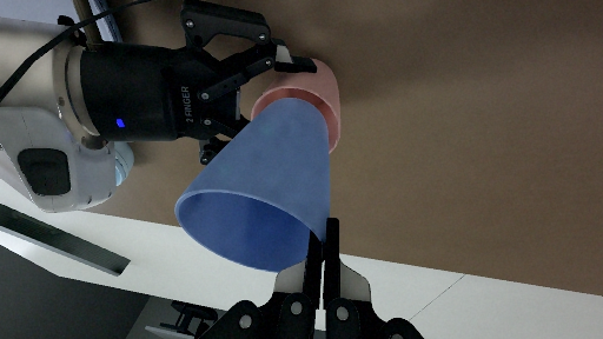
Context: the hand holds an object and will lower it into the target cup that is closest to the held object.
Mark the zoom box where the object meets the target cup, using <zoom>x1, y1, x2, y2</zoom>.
<zoom>210, 0, 470, 260</zoom>
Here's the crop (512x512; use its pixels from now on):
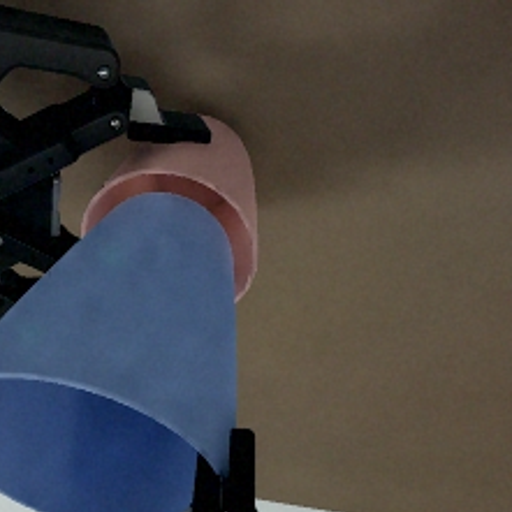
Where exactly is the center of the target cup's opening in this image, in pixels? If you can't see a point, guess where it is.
[167, 255]
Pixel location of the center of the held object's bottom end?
[167, 249]
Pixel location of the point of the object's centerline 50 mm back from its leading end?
[136, 329]
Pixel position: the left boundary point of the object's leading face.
[107, 226]
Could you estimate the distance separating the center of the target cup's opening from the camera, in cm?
20.4 cm
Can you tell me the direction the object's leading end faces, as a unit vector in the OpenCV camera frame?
[0.21, -0.70, 0.69]
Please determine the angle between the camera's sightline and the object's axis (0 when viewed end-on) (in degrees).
37°
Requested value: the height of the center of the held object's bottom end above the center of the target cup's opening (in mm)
2 mm
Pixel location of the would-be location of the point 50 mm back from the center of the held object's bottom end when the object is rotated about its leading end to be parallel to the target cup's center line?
[140, 327]
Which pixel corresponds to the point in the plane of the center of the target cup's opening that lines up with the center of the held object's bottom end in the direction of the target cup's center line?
[168, 246]
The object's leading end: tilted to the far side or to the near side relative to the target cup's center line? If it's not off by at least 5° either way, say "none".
none
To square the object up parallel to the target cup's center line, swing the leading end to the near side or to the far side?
Far side
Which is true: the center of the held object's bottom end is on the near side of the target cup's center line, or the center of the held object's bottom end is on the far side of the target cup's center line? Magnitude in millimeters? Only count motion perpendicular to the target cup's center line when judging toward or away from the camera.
Near side, 5 mm
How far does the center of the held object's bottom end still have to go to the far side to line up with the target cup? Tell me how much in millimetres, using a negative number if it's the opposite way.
+5
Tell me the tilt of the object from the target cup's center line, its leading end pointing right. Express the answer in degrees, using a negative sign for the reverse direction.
+2
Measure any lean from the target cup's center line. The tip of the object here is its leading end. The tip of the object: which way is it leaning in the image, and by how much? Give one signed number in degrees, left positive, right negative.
-2°
